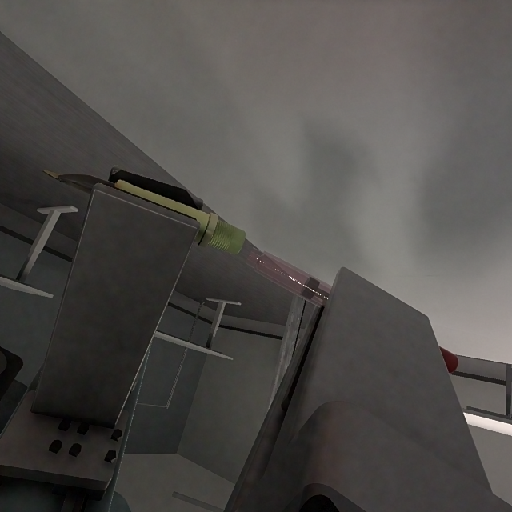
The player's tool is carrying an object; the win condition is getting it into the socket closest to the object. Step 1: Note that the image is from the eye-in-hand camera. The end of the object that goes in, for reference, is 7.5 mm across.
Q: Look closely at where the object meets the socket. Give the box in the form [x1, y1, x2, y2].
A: [210, 180, 330, 300]
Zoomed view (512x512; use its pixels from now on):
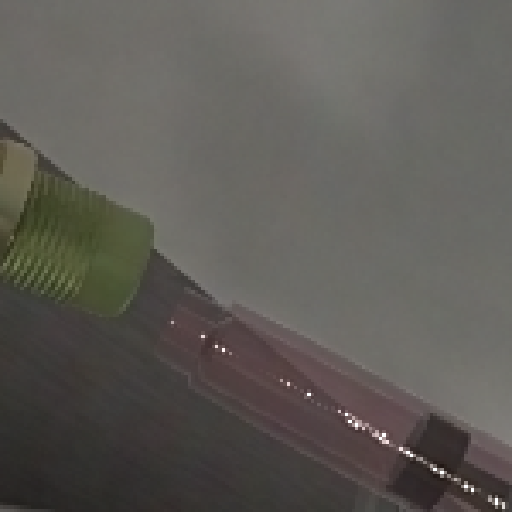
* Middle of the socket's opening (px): [132, 269]
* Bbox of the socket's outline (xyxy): [113, 225, 152, 313]
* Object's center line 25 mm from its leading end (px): [472, 484]
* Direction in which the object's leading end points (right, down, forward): [-0.88, -0.48, 0.02]
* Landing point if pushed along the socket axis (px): [139, 309]
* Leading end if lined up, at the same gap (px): [161, 280]
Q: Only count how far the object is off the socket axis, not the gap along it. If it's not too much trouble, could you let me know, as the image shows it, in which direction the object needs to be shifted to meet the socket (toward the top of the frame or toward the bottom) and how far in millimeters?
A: Toward the top of the frame, 3 mm
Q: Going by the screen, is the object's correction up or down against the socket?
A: The correction is up on the screen.
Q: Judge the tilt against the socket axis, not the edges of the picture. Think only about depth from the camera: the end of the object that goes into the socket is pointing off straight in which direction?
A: Away from the camera
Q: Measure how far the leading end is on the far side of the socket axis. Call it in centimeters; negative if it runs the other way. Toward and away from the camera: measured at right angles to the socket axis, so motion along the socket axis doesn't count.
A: -0.7
